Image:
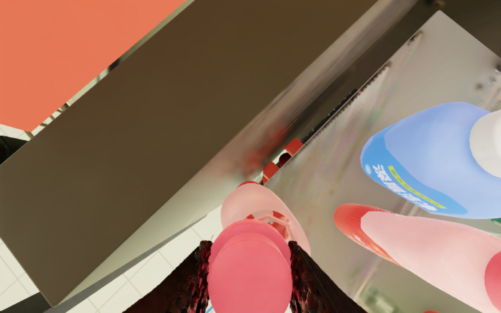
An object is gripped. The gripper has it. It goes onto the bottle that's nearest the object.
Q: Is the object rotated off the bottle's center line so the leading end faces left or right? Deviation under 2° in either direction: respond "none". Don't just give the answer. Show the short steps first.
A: Leading end at [250, 261]
20 mm back along its center line: [250, 277]
If it were straight, that would be at [249, 281]
The difference has a component of 1.2 px right
At about 2.81 px/mm, that's 1.2 / 2.81 = 0.4 mm
Its tail end leans asin(0.4 / 20) = 1° that way, so its leading end points left
=> none
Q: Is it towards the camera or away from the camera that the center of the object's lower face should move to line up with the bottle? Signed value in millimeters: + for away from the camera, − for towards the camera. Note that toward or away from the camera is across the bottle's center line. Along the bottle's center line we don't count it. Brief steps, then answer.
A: Leading end at [250, 261], bottle at [267, 246]
Gap along the axis ≈ 11.9 mm
Pushed straight on, it lands at [250, 252]
Its miss has a component of 4.3 px away from the camera
Scale that way ≈ 2.08 px/mm
Offset = 4.3 / 2.08 = 2.1 mm
=> -2.1
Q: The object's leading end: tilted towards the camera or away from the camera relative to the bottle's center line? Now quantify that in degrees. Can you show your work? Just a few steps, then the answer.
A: If it were straight, the object would be seen about 19° from end-on
It's seen about 15° from end-on
Its tail end leans 19 - 15 = 4° towards the camera, so its leading end points away from the camera
=> 4° away
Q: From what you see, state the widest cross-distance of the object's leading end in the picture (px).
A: 87
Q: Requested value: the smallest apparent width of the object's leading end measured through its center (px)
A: 80
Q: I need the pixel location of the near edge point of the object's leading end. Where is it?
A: [246, 219]
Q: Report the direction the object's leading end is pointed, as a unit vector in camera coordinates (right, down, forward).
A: [-0.01, 0.20, 0.98]
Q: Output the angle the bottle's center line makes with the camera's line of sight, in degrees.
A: 16
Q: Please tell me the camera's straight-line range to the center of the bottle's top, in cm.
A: 11.6 cm
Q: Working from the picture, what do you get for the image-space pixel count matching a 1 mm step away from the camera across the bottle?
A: 2.1
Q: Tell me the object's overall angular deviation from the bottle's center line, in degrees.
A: 4
